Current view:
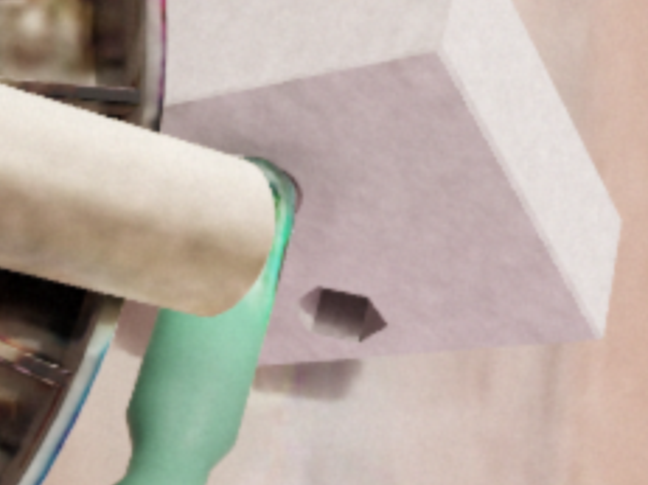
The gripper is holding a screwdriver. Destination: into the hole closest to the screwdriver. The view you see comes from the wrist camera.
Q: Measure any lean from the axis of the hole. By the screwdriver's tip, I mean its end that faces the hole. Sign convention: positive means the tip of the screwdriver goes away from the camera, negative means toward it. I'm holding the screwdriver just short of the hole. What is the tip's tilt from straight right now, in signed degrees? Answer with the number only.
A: 3

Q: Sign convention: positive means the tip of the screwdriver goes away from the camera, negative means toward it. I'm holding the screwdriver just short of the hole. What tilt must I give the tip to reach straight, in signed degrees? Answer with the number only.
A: -3

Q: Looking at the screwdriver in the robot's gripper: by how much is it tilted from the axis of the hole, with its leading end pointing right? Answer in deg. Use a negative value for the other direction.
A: 0

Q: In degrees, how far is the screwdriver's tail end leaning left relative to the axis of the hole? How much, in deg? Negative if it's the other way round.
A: 0

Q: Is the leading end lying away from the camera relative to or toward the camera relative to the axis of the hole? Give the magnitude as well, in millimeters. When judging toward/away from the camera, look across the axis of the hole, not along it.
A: Toward, 6 mm

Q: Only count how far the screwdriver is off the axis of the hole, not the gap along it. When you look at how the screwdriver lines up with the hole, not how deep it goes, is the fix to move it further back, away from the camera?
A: Yes

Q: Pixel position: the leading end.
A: [253, 178]

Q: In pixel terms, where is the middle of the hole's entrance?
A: [249, 190]

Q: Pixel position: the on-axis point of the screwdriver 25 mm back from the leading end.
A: [217, 304]

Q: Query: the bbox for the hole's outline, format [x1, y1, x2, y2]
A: [196, 155, 302, 223]

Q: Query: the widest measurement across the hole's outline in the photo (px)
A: 108 px

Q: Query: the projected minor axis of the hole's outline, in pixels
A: 65 px

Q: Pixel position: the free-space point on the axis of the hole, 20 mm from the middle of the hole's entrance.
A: [219, 292]

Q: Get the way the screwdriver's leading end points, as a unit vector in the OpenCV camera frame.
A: [0.31, -0.80, 0.51]

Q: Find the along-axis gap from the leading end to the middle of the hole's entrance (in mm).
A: 2 mm

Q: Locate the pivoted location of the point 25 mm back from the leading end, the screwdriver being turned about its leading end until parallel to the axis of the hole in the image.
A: [214, 309]

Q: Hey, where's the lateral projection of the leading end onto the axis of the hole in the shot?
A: [246, 200]

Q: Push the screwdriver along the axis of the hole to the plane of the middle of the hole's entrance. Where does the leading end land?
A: [256, 167]
